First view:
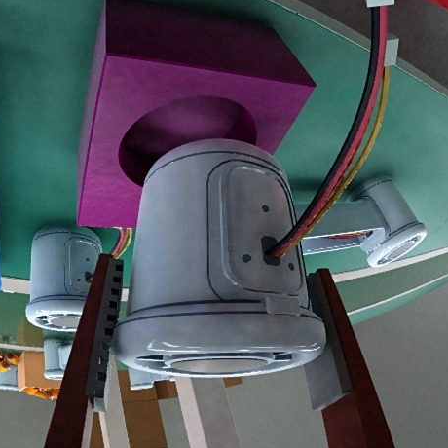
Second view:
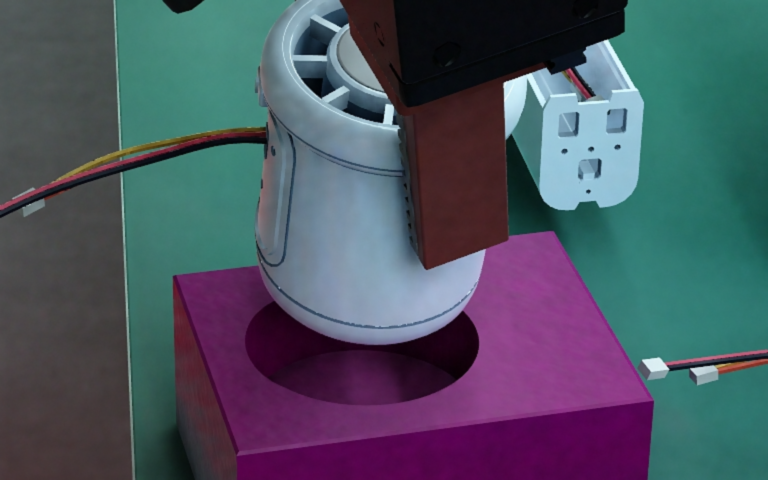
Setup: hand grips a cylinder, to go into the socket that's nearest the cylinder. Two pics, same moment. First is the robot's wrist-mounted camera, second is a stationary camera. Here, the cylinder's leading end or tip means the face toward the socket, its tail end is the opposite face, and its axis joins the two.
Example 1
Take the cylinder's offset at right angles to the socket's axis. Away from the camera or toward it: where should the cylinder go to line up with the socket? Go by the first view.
Toward it

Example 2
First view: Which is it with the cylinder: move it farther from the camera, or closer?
Move it closer to the camera, 6.4 mm.

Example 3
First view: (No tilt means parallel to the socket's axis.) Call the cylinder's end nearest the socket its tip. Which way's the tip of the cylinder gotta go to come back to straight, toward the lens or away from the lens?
Toward

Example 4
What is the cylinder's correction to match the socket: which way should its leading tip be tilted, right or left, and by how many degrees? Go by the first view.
Left, 12.2 degrees

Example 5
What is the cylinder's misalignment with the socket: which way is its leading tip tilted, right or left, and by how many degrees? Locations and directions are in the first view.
Right, 12.2 degrees

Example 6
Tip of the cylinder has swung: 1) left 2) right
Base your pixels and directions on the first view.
2

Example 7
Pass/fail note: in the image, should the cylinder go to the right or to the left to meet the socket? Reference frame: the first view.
To the left

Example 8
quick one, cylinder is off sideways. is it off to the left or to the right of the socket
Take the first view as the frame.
to the right
